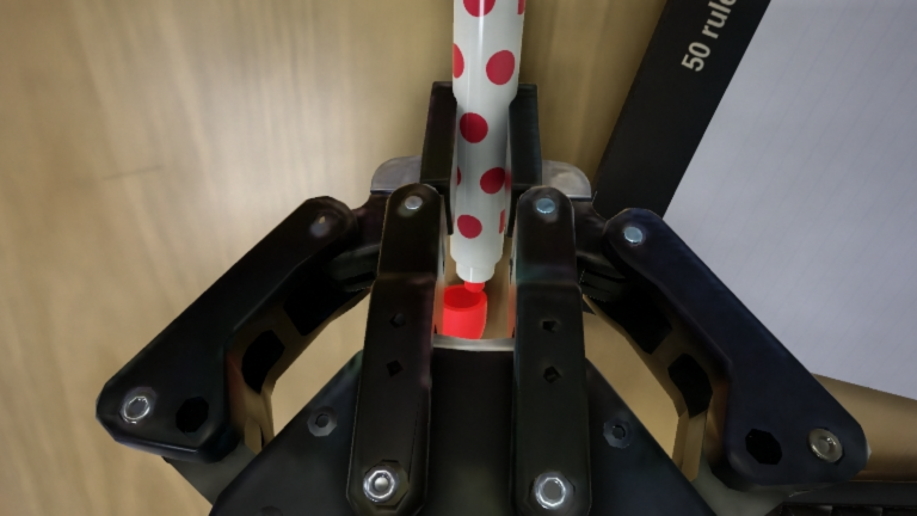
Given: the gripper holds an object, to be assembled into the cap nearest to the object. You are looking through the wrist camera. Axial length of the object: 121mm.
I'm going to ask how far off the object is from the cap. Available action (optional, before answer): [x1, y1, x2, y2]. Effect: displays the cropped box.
[400, 160, 590, 350]
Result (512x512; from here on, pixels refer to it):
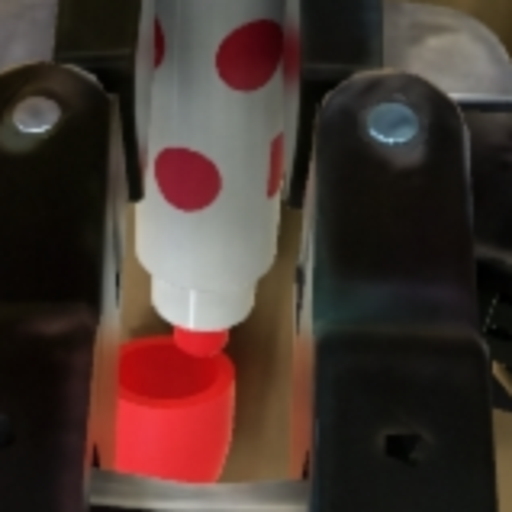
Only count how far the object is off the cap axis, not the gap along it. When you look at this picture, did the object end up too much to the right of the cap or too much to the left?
right
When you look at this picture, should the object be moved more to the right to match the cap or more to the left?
left
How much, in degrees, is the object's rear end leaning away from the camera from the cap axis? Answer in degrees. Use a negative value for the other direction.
-10
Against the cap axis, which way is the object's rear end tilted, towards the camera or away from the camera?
towards
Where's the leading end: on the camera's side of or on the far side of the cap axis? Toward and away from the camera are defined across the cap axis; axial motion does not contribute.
far side
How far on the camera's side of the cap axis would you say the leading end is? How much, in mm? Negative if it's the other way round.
-2.2
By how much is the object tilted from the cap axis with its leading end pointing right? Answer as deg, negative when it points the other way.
-1
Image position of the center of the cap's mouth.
(166, 370)
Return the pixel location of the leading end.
(200, 344)
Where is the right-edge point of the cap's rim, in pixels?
(219, 371)
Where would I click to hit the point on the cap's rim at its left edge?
(113, 369)
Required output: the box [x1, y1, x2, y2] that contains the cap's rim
[114, 343, 218, 399]
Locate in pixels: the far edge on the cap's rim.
(167, 343)
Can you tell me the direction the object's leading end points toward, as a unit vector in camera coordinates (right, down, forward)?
[-0.02, 0.80, 0.61]
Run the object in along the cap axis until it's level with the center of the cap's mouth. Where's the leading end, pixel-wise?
(200, 362)
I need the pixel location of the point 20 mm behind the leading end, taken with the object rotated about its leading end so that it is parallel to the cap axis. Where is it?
(203, 202)
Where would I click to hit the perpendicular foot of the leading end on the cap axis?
(166, 353)
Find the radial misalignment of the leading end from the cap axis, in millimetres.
4.8
